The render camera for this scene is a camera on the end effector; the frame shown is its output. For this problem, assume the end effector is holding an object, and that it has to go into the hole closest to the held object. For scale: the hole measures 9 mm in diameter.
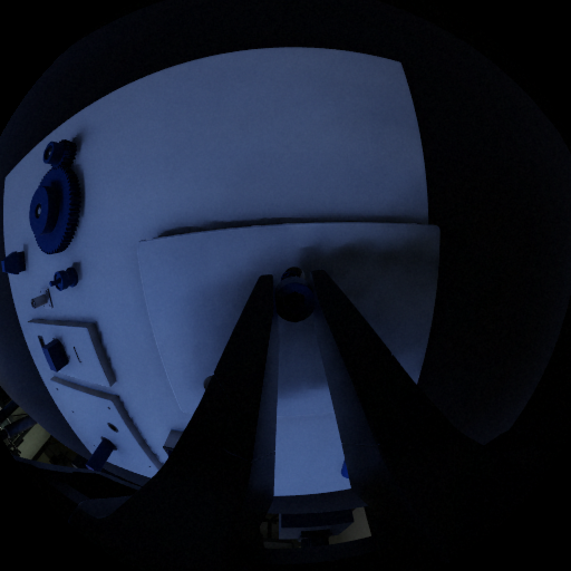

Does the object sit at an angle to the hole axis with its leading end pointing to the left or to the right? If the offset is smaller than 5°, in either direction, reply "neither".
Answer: neither
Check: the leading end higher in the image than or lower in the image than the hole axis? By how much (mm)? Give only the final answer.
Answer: lower, 0.2 mm
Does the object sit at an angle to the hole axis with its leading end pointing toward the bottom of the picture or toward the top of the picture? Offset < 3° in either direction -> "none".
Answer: none
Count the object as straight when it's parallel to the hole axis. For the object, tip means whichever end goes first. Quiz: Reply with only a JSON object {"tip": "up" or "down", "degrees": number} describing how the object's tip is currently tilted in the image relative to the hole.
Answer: {"tip": "up", "degrees": 2}
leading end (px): [290, 279]
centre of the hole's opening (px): [294, 277]
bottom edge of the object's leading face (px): [290, 288]
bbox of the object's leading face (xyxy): [280, 269, 300, 288]
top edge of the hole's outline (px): [294, 266]
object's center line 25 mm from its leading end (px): [294, 299]
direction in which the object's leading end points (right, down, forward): [-0.02, -0.28, 0.96]
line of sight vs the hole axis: 13°
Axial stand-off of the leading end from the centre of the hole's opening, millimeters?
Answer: Hard to tell from nearly end-on: roughly 0 to 7 mm. A side view would settle it.
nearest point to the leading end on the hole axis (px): [294, 278]
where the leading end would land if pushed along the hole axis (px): [290, 278]
